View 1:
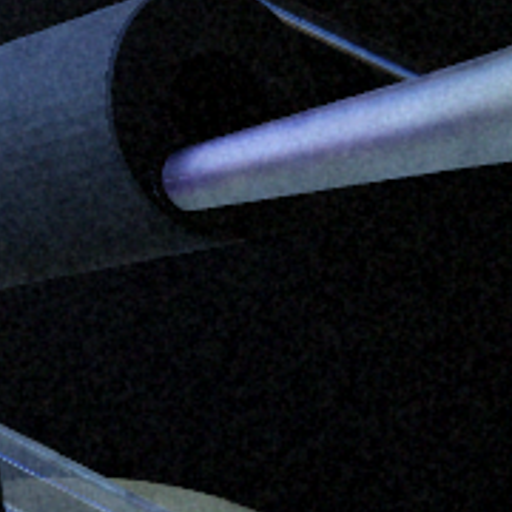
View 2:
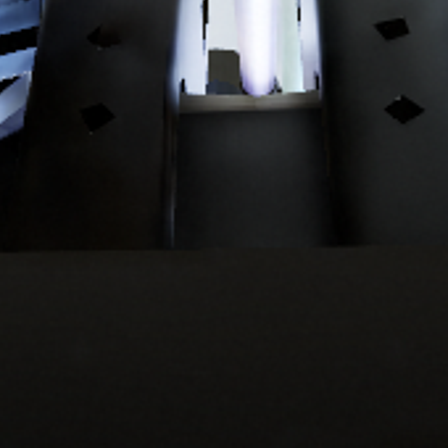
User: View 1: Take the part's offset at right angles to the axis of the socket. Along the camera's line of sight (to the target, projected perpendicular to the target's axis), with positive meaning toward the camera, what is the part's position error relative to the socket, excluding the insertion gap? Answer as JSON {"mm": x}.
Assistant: {"mm": 6.0}
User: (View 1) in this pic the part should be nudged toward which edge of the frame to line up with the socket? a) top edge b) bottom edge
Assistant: a
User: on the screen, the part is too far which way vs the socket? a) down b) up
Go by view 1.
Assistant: a
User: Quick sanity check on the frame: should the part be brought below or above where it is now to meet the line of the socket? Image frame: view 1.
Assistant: Above
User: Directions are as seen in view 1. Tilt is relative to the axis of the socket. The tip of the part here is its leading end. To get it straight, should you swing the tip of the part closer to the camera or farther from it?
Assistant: farther
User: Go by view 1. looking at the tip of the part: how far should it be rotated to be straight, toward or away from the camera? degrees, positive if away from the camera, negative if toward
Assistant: +2.1°
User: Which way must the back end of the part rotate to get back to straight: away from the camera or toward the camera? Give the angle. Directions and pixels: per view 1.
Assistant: Toward the camera, 2.1°
